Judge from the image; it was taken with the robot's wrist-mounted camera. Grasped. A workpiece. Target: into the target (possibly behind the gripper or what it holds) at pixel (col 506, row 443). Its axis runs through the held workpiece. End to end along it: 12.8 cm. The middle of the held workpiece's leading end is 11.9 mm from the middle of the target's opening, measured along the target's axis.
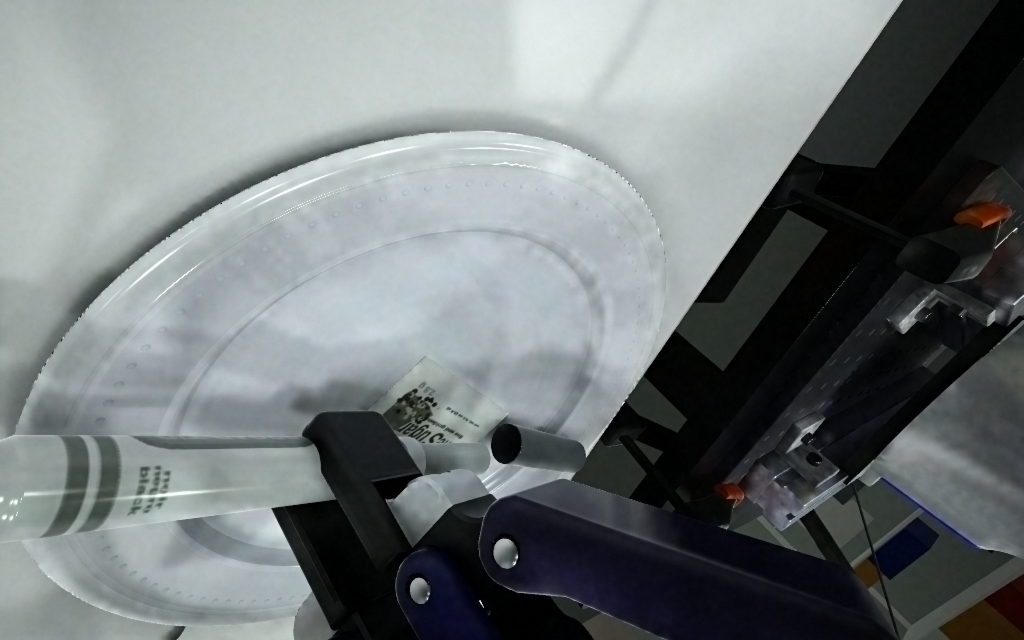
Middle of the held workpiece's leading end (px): [477, 458]
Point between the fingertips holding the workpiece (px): [324, 444]
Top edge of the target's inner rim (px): [509, 423]
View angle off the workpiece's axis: 33°
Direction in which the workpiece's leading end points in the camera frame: [0.49, 0.21, 0.85]
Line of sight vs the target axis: 40°
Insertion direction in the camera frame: [0.62, 0.31, 0.73]
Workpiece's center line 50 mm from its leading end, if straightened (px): [353, 439]
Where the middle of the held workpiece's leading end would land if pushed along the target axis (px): [499, 461]
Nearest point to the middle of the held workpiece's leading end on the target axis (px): [484, 439]
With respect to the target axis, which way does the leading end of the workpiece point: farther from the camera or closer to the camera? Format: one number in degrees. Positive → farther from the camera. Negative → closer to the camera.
+10
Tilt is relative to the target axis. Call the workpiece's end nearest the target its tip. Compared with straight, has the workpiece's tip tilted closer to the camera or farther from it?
Farther from the camera.
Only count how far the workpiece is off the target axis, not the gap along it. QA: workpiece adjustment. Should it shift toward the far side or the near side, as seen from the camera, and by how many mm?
Near side, 1.7 mm
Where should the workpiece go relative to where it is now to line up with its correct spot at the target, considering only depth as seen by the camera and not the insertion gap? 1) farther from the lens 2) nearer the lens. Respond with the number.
2
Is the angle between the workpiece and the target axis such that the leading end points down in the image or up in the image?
Up
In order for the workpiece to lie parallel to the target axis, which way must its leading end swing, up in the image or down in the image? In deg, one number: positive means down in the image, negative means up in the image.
+6
